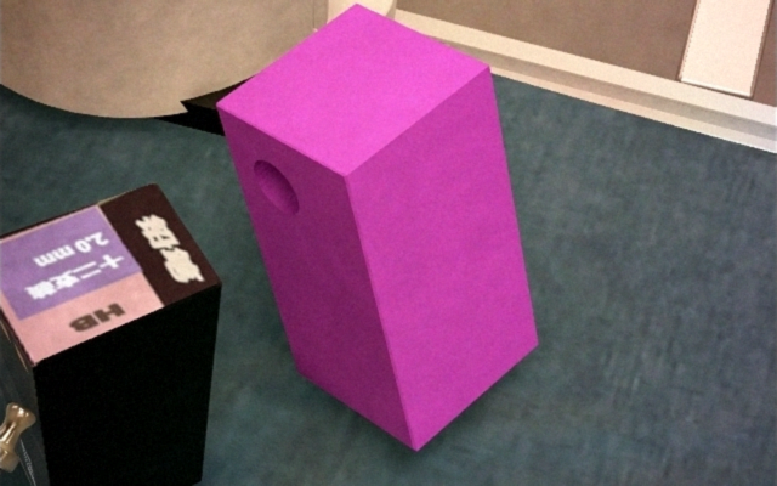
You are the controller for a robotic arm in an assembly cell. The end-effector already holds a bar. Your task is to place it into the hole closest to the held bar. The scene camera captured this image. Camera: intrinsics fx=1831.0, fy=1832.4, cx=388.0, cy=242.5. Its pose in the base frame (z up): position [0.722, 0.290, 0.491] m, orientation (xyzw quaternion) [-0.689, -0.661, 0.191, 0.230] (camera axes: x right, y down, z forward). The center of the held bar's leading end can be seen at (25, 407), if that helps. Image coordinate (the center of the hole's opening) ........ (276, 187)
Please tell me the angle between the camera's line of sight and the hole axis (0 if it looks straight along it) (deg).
66
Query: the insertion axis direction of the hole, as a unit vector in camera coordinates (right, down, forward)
[0.70, -0.57, 0.43]
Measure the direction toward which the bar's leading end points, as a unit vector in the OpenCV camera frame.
[0.51, -0.83, 0.23]
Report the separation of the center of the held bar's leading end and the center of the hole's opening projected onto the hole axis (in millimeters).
90.6
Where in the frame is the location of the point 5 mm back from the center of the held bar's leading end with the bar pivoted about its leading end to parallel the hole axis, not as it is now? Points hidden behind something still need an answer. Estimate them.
(9, 419)
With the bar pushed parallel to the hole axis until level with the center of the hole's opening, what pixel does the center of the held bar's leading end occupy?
(286, 207)
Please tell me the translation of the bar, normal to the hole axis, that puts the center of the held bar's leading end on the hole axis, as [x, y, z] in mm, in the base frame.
[-2.9, -2.6, 5.5]
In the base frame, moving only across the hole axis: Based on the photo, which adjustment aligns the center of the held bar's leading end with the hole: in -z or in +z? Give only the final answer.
+z
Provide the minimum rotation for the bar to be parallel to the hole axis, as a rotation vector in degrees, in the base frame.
[-13, -12, -13]
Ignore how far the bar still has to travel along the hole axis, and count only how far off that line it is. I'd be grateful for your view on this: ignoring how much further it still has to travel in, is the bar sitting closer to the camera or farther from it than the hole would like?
farther
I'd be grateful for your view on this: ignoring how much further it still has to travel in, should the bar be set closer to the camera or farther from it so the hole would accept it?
closer
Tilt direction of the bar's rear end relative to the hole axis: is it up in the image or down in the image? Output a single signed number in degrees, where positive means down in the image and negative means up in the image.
+20
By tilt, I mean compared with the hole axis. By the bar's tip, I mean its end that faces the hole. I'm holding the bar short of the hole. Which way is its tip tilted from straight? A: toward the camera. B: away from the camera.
A
